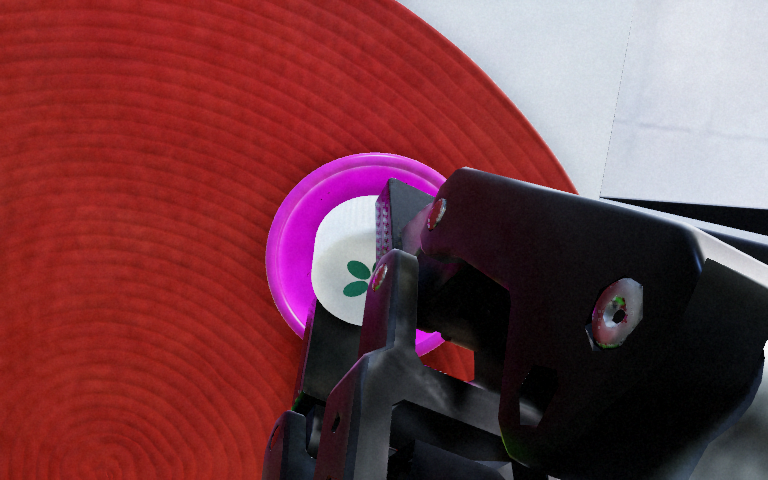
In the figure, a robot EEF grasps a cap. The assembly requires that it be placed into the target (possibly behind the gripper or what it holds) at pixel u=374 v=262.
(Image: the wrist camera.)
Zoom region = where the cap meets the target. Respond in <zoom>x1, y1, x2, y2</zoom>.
<zoom>140, 80, 530, 470</zoom>
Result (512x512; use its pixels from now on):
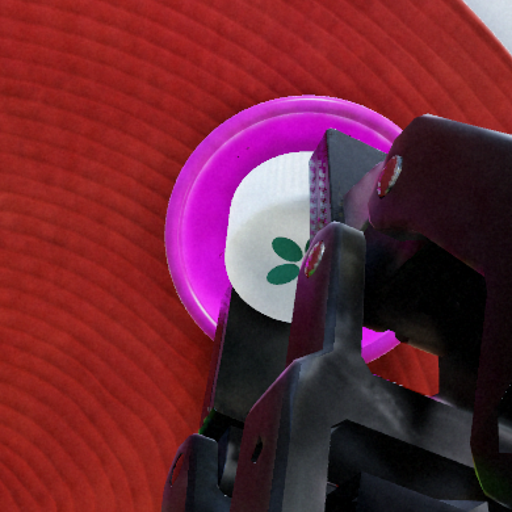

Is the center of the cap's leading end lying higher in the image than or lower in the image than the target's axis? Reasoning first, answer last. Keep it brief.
Leading end at (305, 215), target at (308, 240)
Gap along the axis ≈ 8.0 mm
Pushed straight in, it lands at (306, 210)
Its miss has a component of 30.1 px up in the image
Scale that way ≈ 4.78 px/mm
Offset = 30.1 / 4.78 = 6.3 mm
Answer: higher

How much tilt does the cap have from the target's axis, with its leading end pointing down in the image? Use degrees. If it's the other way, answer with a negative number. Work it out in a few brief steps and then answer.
Leading end at (305, 215)
10 mm back along its center line: (306, 245)
If it were straight, that would be at (305, 224)
The difference has a component of 22.0 px down in the image
At about 5.32 px/mm, that's 22.0 / 5.32 = 4.1 mm
Its rear end leans asin(4.1 / 10) = 24° that way, so its leading end points up in the image
Answer: -24
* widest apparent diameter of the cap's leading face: 151 px
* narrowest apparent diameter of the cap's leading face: 126 px
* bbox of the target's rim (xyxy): [178, 111, 436, 363]
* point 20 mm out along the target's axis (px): (307, 259)
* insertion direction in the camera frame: [-0.01, -0.14, 0.99]
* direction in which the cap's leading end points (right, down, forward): [-0.02, -0.54, 0.84]
